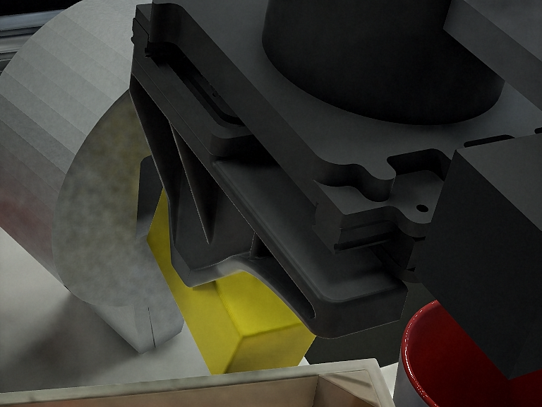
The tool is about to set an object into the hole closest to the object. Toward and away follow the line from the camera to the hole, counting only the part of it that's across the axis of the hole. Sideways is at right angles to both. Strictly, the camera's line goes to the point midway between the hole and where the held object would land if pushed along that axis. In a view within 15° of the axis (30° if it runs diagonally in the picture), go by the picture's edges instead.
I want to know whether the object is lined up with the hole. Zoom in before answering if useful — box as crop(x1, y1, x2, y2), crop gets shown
crop(80, 40, 410, 370)
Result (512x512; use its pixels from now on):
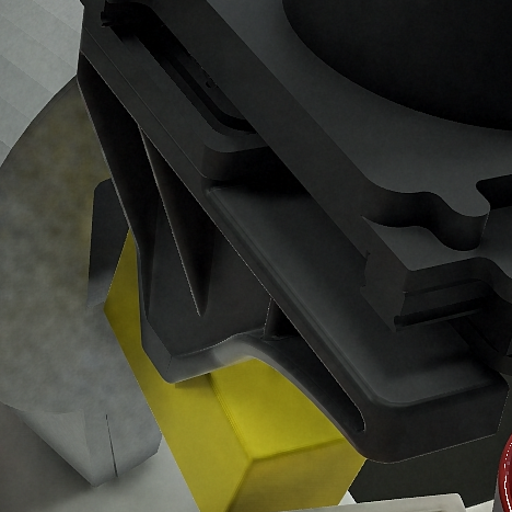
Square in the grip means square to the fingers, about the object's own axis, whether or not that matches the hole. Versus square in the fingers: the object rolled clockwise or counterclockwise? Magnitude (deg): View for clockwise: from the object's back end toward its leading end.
Clockwise, 1 degree
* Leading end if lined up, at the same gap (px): (175, 239)
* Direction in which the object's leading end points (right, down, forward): [-0.44, -0.74, 0.51]
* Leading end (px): (176, 254)
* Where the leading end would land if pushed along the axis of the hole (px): (153, 235)
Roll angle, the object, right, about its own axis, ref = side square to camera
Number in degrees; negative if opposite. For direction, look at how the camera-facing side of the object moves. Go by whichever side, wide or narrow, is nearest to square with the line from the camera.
+31
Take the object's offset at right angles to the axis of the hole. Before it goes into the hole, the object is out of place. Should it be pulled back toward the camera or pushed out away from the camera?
Pulled back
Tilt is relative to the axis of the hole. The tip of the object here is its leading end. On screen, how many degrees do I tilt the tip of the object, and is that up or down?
20°, down
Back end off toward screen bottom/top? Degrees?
Toward screen bottom, 20°
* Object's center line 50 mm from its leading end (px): (278, 443)
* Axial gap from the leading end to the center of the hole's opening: 8 mm
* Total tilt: 20 degrees
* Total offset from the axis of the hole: 4 mm
